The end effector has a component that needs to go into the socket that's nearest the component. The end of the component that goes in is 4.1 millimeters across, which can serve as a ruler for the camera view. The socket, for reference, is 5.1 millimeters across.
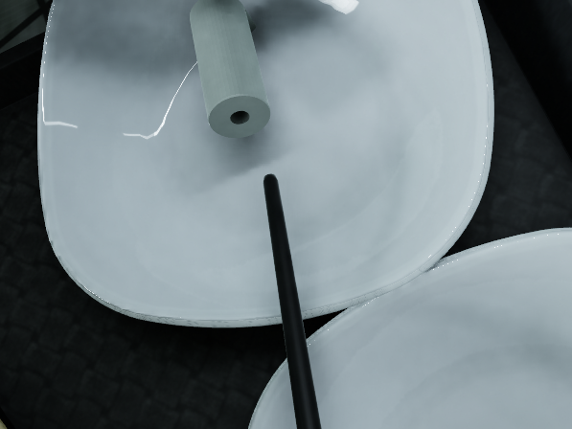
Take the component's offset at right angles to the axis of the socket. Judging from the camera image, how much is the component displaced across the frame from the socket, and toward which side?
4.2 mm toward the right

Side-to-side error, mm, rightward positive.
4.2 mm

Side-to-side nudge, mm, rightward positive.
-4.2 mm

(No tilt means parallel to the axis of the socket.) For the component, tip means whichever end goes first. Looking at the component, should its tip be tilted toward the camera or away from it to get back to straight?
away

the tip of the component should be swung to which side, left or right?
left
